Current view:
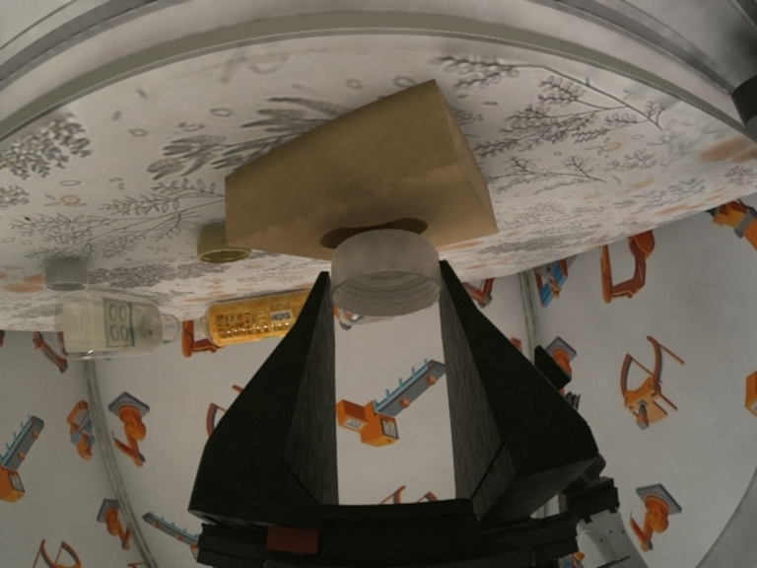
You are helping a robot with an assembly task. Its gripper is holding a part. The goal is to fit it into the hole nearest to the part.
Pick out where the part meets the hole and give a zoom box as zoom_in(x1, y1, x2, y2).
zoom_in(310, 110, 540, 340)
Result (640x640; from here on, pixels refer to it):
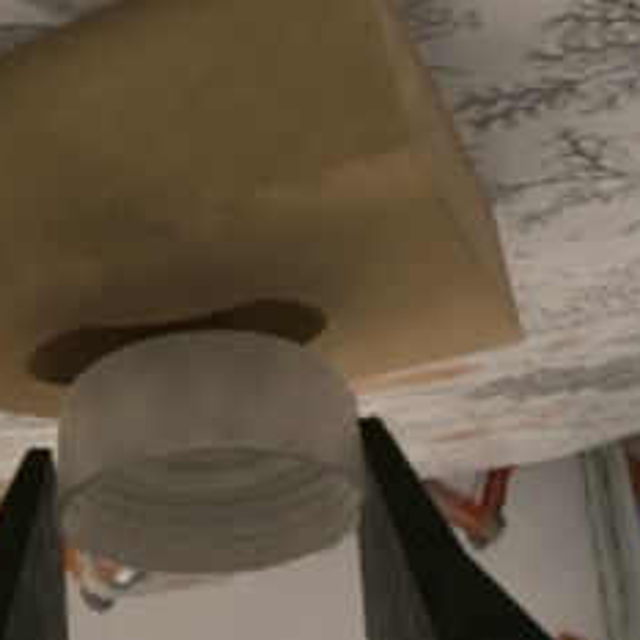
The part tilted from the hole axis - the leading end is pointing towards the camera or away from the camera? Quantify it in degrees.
20° away
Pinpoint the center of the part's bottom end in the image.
[207, 409]
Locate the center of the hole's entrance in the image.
[176, 348]
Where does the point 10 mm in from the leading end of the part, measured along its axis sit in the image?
[211, 476]
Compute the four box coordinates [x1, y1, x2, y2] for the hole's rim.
[25, 298, 327, 388]
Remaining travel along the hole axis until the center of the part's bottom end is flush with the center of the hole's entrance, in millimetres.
8.8 mm
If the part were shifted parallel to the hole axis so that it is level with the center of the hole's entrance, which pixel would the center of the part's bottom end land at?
[197, 347]
